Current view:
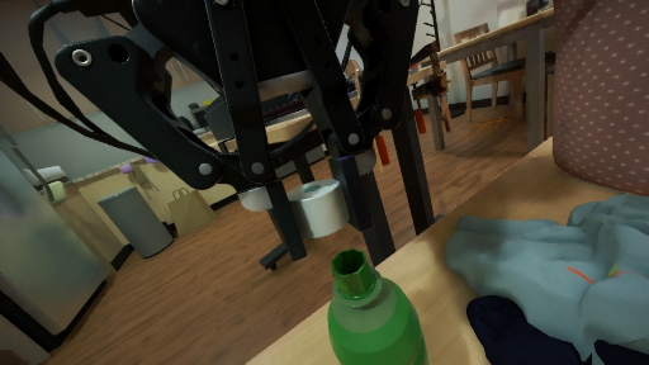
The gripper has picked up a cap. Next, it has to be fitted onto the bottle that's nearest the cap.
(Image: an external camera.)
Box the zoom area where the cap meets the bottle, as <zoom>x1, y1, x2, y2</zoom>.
<zoom>270, 160, 460, 350</zoom>
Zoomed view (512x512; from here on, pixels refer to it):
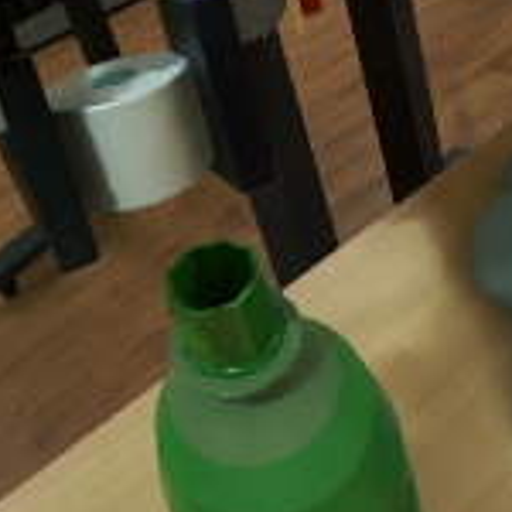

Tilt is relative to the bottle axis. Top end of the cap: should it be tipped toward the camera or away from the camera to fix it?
toward

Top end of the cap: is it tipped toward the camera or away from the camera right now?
away

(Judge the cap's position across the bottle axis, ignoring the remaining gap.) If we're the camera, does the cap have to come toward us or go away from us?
away from us

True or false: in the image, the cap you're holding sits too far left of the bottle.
True

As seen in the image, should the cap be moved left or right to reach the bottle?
Right

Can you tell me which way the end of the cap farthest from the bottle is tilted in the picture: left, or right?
Right

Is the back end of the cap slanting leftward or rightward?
It slants rightward.
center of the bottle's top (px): (210, 274)
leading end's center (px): (142, 172)
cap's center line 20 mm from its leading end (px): (113, 80)
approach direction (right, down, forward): [0.33, 0.88, 0.34]
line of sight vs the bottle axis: 49.4°
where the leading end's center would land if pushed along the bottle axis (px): (197, 307)
